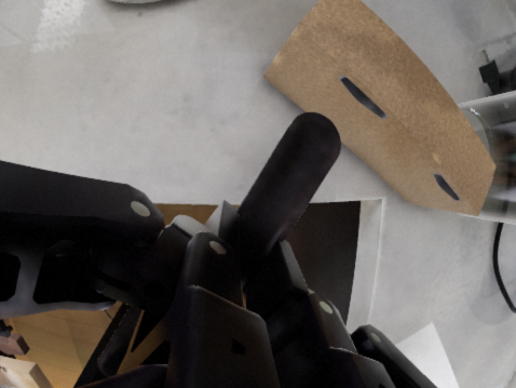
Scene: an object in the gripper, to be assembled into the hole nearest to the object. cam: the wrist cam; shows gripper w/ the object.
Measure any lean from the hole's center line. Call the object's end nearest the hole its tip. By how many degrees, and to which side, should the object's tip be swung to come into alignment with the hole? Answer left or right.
3 degrees, right
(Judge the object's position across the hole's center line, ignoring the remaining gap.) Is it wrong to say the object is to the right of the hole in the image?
Yes
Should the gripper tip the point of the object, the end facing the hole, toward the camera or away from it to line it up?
Toward the camera
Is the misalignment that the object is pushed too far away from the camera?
No
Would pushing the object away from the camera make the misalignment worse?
No
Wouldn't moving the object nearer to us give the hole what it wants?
No
